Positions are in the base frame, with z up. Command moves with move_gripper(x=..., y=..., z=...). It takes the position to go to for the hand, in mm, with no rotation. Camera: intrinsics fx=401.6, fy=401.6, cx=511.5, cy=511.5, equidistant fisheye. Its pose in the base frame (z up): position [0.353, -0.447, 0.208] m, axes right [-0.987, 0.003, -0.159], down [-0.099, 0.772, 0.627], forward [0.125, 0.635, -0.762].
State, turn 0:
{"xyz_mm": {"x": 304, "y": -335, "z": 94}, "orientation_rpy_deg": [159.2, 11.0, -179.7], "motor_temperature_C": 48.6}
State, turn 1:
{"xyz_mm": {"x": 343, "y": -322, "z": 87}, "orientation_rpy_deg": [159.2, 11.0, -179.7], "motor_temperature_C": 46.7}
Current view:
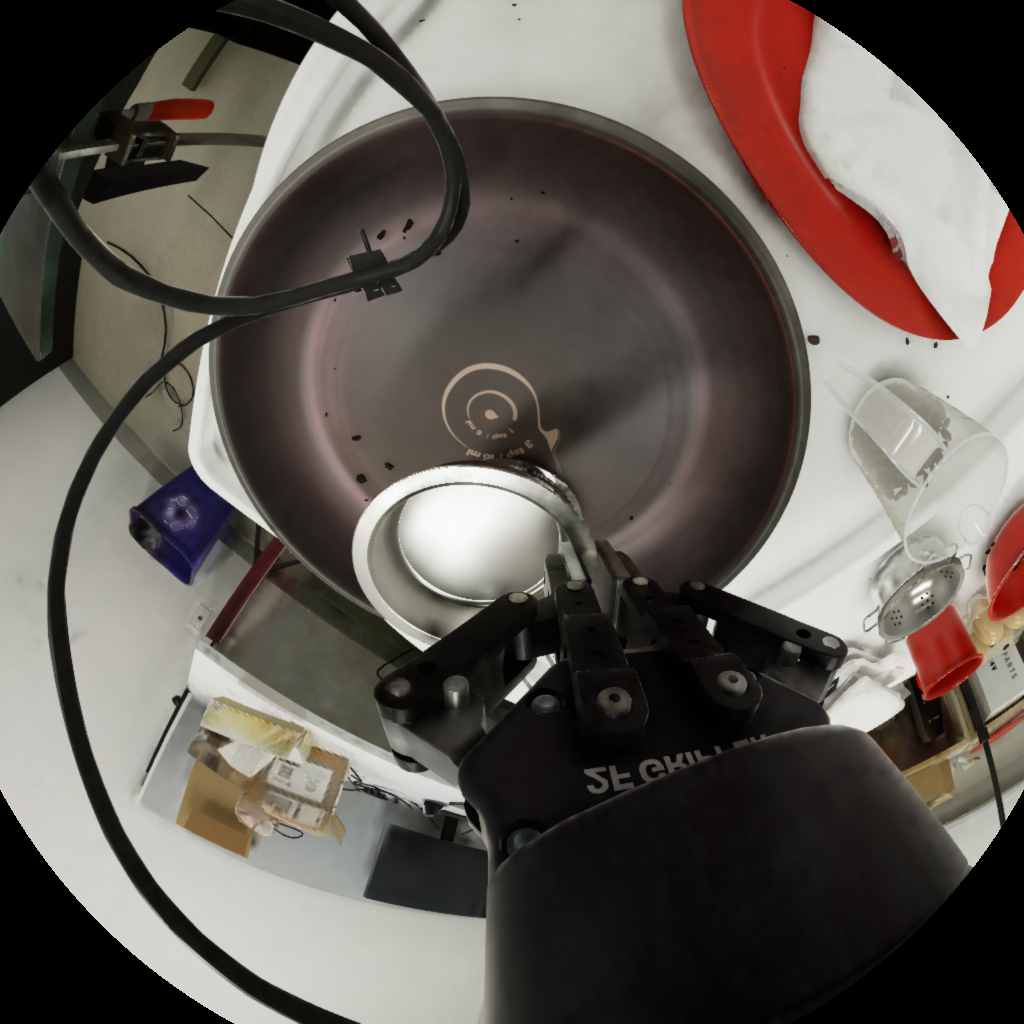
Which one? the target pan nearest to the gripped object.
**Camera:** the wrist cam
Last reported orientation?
[159.2, 11.0, -179.7]
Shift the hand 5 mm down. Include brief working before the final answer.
Now at {"x": 343, "y": -322, "z": 87}
Move by {"x": 0, "y": 0, "z": -5}
x: 343 + 0 = 343
y: -322 + 0 = -322
z: 87 - 5 = 82
Answer: move_gripper(x=343, y=-322, z=82)
